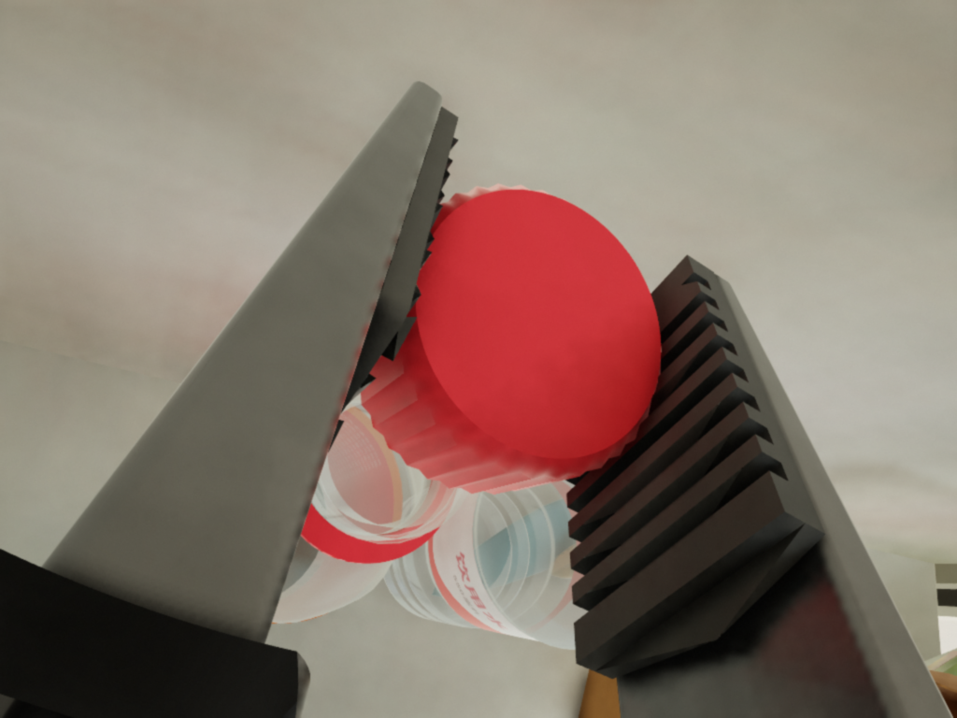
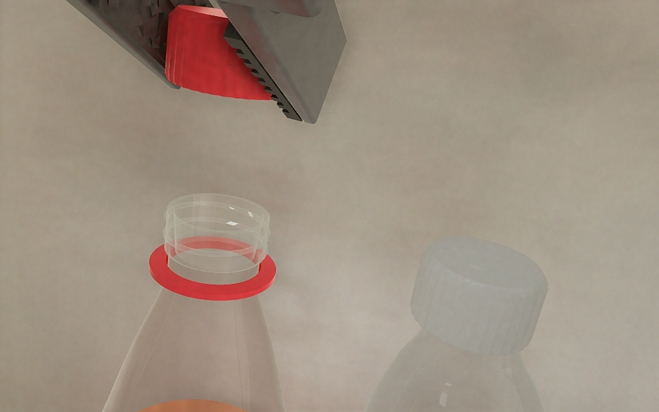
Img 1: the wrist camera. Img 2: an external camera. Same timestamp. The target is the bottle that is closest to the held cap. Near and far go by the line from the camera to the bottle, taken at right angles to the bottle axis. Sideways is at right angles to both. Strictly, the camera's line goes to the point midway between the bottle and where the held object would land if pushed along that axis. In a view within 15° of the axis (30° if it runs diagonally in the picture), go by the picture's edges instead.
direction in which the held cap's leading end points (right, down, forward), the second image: [-0.16, 0.93, 0.34]
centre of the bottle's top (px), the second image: (219, 211)
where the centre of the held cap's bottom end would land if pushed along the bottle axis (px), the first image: (391, 412)
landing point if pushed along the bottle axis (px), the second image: (217, 202)

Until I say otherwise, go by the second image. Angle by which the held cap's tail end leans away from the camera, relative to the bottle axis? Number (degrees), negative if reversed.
1

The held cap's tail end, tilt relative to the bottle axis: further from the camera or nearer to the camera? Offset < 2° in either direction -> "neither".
neither
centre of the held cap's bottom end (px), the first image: (475, 362)

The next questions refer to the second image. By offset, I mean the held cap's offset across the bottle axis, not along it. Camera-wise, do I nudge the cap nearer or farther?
nearer

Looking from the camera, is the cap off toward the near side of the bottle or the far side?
Far side

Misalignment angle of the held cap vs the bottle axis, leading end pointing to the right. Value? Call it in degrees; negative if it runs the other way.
0
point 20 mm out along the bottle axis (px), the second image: (227, 134)
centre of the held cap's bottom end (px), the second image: (230, 85)
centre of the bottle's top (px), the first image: (400, 452)
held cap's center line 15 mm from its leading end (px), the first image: (541, 322)
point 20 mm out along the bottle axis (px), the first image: (452, 430)

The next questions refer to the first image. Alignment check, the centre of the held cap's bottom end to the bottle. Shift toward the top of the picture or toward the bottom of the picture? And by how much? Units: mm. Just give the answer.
down, 6.0 mm

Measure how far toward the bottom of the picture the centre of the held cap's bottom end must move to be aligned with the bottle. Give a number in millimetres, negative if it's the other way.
6.0
